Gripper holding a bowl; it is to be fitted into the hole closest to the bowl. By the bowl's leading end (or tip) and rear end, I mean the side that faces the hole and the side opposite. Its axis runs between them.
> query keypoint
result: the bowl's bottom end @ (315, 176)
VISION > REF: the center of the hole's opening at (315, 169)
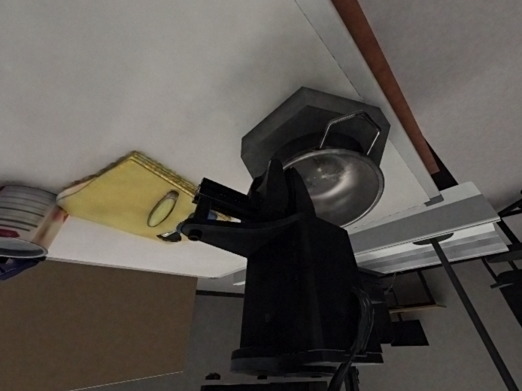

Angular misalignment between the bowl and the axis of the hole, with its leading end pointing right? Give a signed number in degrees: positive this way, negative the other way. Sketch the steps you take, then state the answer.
Leading end at (315, 176)
20 mm back along its center line: (319, 192)
If it were straight, that would be at (319, 195)
The difference has a component of 1.0 px right
At about 1.19 px/mm, that's 1.0 / 1.19 = 0.8 mm
Its rear end leans asin(0.8 / 20) = 2° that way, so its leading end points left
So: -2

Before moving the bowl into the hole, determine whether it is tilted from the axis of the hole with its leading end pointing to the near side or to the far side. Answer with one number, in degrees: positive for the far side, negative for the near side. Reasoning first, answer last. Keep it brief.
Leading end at (315, 176)
20 mm back along its center line: (319, 192)
If it were straight, that would be at (319, 195)
The difference has a component of 2.2 px to the near side
At about 0.61 px/mm, that's 2.2 / 0.61 = 3.6 mm
Its rear end leans asin(3.6 / 20) = 10° that way, so its leading end points to the far side
So: 10
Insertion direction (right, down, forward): [-0.06, -0.80, 0.60]
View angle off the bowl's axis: 44°
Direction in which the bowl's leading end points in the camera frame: [-0.05, -0.67, 0.74]
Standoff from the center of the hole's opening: 4.7 mm
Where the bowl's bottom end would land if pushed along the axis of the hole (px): (314, 172)
